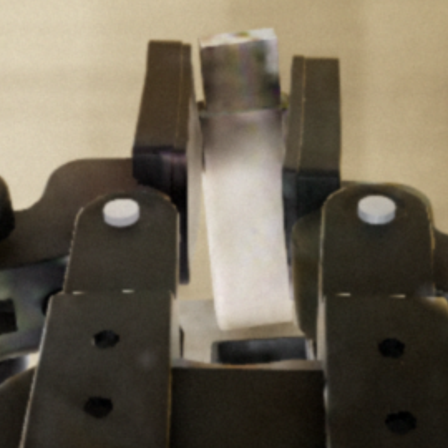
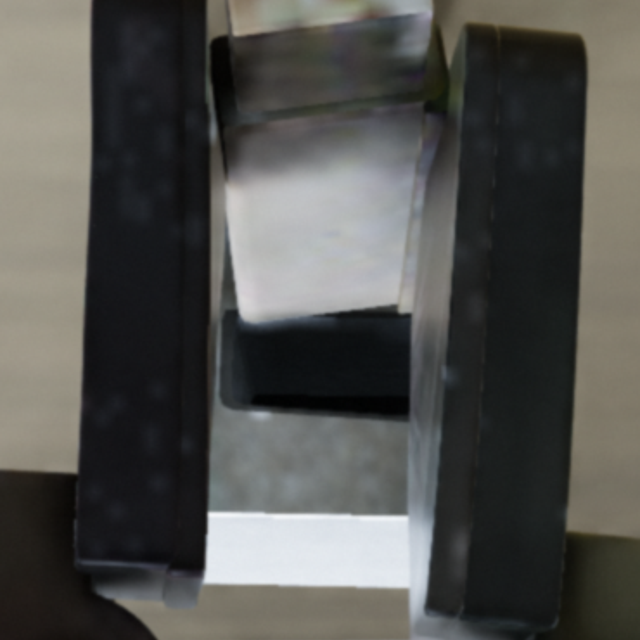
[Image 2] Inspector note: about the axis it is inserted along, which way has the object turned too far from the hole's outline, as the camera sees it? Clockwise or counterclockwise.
counterclockwise
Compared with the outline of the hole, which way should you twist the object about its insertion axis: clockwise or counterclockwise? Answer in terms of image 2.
Twist it clockwise.
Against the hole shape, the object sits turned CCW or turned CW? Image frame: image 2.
CCW
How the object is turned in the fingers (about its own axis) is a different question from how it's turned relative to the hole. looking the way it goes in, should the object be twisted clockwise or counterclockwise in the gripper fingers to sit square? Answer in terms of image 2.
clockwise
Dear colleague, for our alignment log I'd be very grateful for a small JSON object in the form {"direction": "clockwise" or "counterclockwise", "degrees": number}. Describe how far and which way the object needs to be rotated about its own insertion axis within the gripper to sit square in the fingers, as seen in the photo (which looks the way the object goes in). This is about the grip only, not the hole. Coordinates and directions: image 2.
{"direction": "clockwise", "degrees": 9}
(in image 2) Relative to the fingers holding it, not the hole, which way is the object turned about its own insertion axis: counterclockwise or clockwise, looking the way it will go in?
Counterclockwise
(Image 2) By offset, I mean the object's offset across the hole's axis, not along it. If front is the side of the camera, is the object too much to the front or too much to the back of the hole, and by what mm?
Too much to the back, 6.2 mm.
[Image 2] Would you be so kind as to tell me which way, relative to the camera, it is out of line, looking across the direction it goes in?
Away from the camera
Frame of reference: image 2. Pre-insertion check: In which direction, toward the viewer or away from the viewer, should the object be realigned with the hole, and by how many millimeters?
Toward the viewer, 6.2 mm
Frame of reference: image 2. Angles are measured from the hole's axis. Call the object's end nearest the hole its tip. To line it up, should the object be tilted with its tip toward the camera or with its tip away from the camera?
Tilt it 2° with its tip away from the camera.
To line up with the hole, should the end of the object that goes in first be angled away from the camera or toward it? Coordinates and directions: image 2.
away
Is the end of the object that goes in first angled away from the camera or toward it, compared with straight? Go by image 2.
toward
